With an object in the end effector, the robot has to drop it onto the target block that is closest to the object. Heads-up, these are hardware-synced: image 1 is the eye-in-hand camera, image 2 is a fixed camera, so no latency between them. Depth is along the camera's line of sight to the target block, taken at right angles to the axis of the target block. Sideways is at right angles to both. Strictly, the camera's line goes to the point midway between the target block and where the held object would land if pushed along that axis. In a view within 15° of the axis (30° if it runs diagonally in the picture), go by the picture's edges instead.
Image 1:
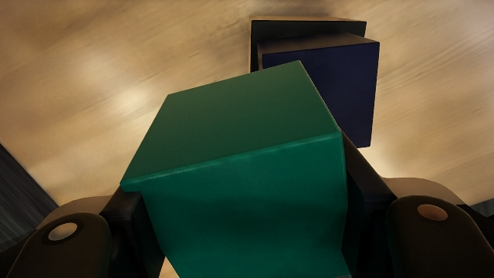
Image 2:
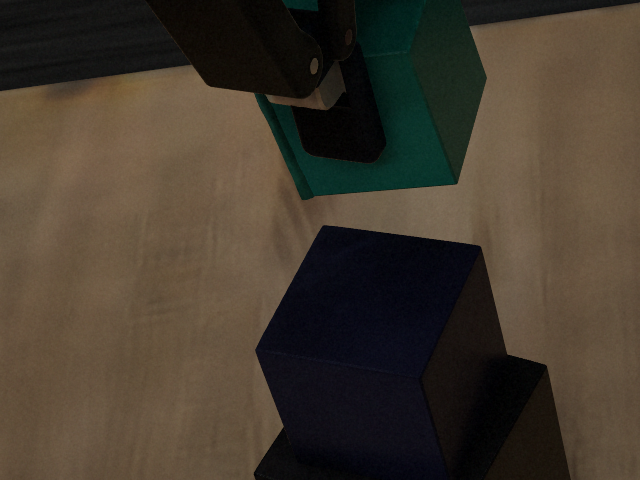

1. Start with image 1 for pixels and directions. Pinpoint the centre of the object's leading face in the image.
[250, 135]
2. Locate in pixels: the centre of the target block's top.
[320, 104]
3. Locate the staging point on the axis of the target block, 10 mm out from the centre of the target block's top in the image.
[326, 112]
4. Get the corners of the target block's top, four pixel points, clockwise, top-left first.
[261, 53], [381, 41], [371, 147], [269, 157]
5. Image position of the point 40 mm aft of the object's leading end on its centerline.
[254, 221]
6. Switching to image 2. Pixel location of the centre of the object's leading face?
[394, 138]
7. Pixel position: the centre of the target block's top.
[368, 296]
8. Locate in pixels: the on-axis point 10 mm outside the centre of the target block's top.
[360, 271]
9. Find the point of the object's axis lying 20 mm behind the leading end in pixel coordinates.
[372, 82]
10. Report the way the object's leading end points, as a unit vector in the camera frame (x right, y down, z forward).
[0.32, 0.72, 0.62]
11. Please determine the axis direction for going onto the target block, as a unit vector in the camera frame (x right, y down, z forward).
[0.23, 0.70, 0.68]
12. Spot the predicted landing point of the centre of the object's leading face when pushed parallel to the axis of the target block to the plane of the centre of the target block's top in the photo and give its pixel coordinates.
[414, 214]
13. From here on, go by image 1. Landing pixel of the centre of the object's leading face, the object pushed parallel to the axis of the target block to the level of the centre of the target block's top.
[248, 108]
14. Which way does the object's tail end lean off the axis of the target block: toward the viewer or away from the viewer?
Away
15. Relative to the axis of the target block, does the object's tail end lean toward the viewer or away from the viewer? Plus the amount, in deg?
Away, 6°
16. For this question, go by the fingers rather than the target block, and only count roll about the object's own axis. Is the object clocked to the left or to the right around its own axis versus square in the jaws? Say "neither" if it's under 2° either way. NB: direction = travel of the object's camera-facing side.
Left
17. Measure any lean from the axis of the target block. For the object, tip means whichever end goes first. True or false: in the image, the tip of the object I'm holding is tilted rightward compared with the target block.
True
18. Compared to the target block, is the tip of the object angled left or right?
Right.
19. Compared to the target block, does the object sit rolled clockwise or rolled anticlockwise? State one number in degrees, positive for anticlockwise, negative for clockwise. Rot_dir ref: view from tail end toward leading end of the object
9
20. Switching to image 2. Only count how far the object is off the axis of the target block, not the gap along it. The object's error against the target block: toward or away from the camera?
Away
